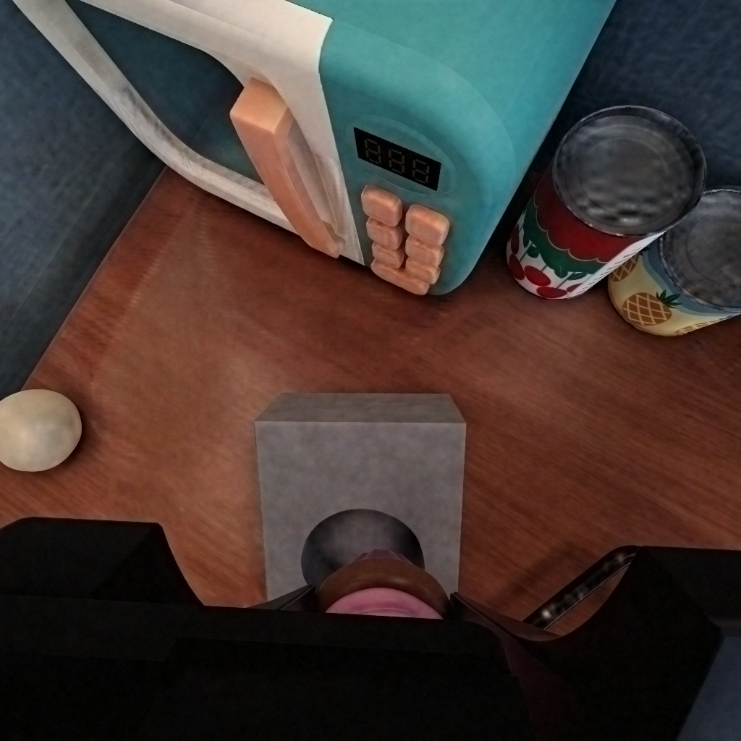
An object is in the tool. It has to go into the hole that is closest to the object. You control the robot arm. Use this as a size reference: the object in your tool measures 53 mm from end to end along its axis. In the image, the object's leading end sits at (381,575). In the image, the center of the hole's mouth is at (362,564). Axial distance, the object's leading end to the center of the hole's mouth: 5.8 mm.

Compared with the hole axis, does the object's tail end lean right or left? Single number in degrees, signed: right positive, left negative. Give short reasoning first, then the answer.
Leading end at (381,575)
10 mm back along its center line: (381,594)
If it were straight, that would be at (381,594)
The difference has a component of 0.3 px right
At about 2.56 px/mm, that's 0.3 / 2.56 = 0.1 mm
Its tail end leans asin(0.1 / 10) = 1° that way, so its leading end points left
Answer: 1
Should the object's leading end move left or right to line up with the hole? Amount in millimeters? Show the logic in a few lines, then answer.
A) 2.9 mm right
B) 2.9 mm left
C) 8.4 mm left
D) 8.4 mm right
Leading end at (381,575), hole at (362,564)
Gap along the axis ≈ 5.8 mm
Pushed straight in, it lands at (382,565)
Its miss has a component of 19.3 px right
Scale that way ≈ 2.31 px/mm
Offset = 19.3 / 2.31 = 8.4 mm
Answer: C
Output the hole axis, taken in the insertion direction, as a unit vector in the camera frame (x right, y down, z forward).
[0.04, -0.21, 0.98]
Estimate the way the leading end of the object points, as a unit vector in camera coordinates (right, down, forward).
[0.03, -0.23, 0.97]
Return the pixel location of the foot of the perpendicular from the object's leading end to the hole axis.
(361,574)
